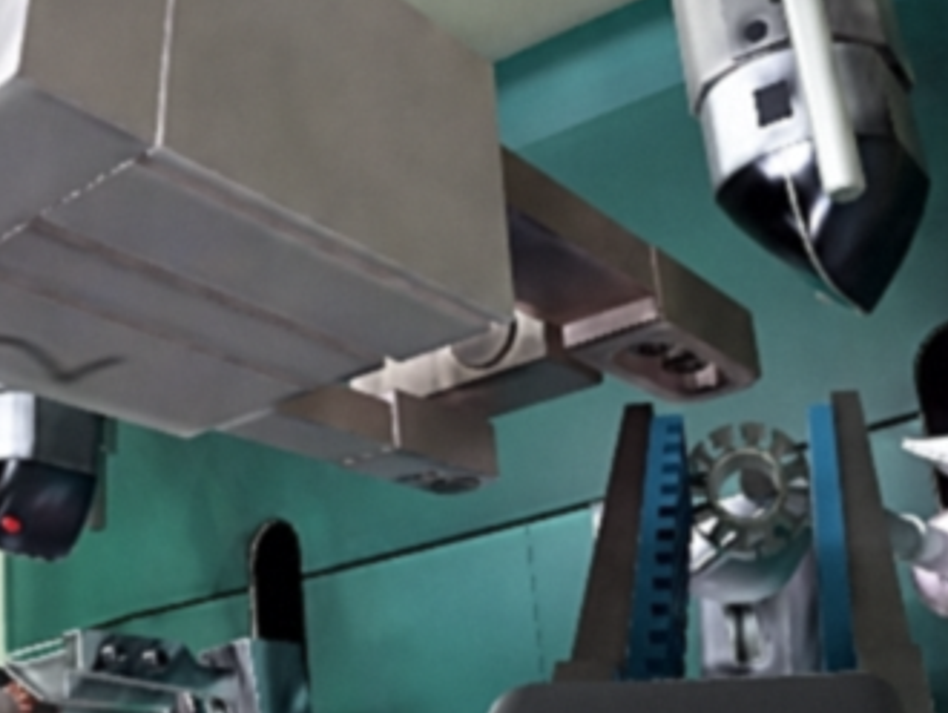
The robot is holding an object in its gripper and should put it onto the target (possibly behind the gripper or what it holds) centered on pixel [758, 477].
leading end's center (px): [749, 497]
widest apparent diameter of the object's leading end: 125 px
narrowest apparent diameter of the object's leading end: 123 px
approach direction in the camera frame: [0.46, 0.25, 0.85]
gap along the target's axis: 5.0 mm
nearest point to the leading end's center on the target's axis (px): [743, 471]
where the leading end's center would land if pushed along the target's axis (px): [763, 503]
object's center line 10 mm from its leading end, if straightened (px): [718, 486]

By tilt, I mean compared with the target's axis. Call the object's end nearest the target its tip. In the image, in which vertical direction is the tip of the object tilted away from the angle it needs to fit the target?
Down

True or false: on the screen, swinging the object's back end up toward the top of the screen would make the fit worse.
True

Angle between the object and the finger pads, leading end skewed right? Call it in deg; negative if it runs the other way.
-0.7

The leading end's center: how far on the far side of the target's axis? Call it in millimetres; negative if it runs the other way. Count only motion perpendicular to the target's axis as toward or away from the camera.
-2.2

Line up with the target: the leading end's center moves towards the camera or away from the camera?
away

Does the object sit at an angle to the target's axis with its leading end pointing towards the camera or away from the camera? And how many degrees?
21.1° away
